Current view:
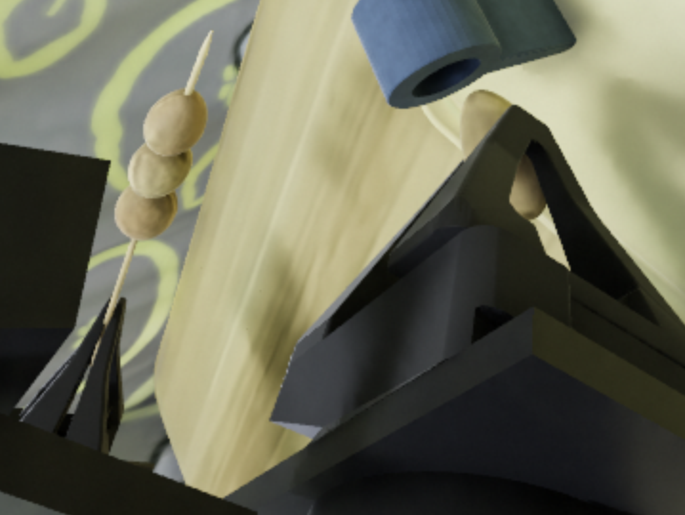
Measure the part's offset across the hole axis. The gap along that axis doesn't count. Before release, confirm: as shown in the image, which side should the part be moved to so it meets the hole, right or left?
Left

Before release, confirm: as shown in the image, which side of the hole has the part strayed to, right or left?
Right

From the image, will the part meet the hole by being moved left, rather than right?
Yes

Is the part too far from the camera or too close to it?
Too close to the camera, by 5.7 mm.

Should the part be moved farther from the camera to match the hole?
Yes
